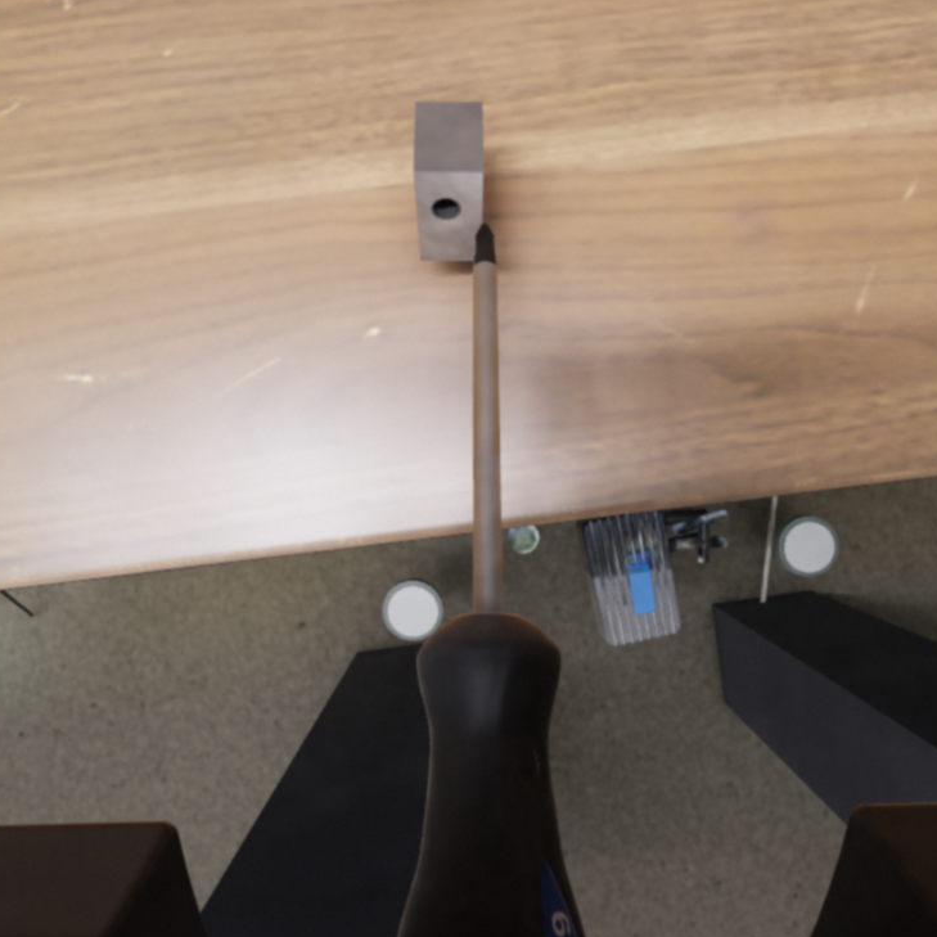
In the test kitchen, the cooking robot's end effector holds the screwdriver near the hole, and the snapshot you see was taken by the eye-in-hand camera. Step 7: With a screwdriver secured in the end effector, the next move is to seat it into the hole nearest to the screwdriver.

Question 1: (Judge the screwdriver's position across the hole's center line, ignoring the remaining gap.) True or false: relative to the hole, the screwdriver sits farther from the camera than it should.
True
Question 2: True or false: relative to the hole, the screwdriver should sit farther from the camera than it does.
False
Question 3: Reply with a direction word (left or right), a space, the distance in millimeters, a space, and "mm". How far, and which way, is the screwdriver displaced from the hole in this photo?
right 10 mm
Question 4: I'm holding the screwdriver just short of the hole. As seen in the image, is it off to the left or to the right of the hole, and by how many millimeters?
To the right, 10 mm
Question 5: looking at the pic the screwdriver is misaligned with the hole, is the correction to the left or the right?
to the left
